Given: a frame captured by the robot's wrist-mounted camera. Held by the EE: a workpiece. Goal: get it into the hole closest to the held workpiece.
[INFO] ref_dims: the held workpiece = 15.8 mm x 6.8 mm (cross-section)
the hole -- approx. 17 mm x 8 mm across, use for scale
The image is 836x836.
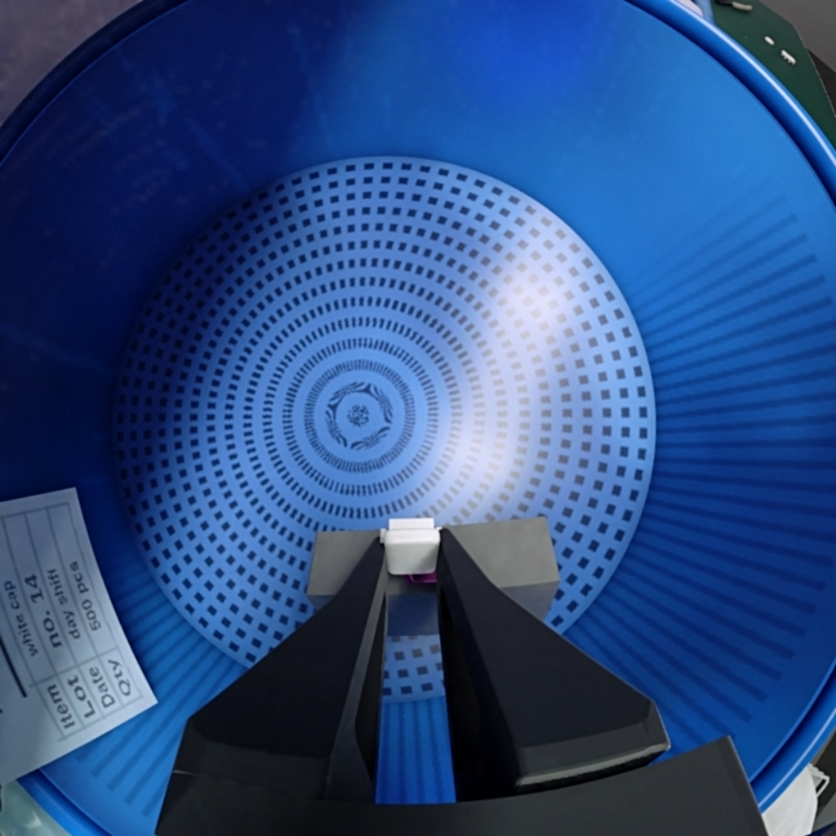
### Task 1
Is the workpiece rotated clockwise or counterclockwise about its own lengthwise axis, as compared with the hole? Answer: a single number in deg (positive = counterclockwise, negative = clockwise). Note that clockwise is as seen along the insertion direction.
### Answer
2
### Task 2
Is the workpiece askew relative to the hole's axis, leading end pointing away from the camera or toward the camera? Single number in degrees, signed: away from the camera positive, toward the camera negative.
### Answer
9
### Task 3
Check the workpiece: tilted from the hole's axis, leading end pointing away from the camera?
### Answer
Yes
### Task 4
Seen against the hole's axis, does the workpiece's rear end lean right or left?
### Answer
Right
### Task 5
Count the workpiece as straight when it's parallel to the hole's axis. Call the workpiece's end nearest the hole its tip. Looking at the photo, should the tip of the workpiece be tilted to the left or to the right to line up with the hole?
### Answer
To the right.
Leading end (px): (411, 564)
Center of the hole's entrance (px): (436, 570)
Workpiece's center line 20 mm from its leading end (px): (411, 536)
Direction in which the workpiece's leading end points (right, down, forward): [-0.02, 0.66, 0.75]
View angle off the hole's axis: 28°
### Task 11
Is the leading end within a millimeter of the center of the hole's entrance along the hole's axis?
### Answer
No
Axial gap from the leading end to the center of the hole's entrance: 5 mm
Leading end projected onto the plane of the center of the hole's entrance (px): (413, 571)
